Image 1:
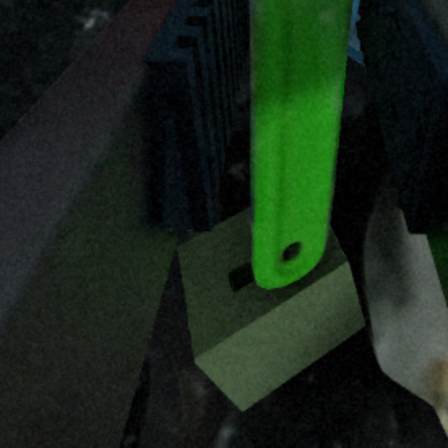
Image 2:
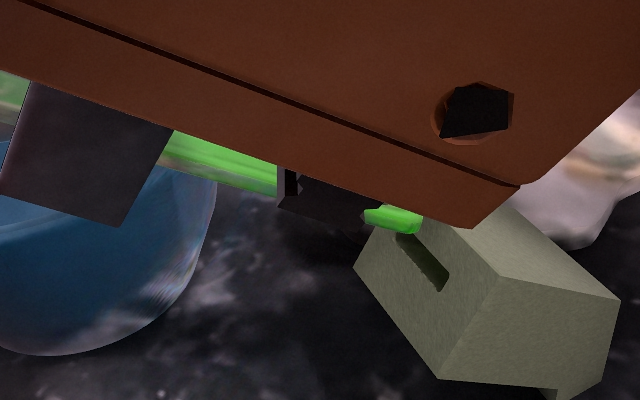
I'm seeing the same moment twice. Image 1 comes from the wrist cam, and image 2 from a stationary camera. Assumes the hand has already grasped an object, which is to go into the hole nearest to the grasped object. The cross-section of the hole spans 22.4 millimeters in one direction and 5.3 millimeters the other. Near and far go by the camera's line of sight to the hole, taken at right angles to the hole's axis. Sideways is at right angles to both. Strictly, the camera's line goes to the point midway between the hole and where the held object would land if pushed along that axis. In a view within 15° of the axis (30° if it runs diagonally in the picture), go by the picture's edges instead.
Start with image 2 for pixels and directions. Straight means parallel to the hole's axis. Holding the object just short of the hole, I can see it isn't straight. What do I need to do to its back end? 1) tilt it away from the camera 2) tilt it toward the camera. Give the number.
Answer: 2

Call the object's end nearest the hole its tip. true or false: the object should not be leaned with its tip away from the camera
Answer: false

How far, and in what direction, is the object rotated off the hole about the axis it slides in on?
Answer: 3 degrees counterclockwise

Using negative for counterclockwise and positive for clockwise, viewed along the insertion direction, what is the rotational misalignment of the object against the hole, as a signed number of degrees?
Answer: -3°

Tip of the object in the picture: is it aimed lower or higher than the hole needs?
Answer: lower

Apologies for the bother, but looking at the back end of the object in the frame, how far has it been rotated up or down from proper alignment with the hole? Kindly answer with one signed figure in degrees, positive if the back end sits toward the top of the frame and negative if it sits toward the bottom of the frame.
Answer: +3°

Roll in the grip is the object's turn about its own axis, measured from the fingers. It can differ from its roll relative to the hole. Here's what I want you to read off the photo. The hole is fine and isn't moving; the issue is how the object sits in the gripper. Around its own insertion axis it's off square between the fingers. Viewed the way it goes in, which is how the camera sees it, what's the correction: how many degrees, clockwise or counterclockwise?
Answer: 26 degrees clockwise

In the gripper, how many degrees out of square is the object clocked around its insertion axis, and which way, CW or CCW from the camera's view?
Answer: 26° CCW
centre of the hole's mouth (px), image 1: (268, 260)
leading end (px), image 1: (290, 277)
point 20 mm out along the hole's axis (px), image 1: (249, 221)
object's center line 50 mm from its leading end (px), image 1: (298, 114)
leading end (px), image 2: (418, 216)
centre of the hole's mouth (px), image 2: (419, 255)
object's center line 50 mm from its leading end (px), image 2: (210, 156)
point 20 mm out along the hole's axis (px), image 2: (352, 241)
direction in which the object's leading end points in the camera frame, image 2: [0.92, 0.26, 0.29]
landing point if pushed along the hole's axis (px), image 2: (427, 219)
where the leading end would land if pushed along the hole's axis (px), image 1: (292, 282)

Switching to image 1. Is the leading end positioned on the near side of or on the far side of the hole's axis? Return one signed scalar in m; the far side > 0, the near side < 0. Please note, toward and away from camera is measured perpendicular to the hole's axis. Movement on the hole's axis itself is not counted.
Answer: -0.0082

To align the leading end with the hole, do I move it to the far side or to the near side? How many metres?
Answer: far side, 0.0082 m
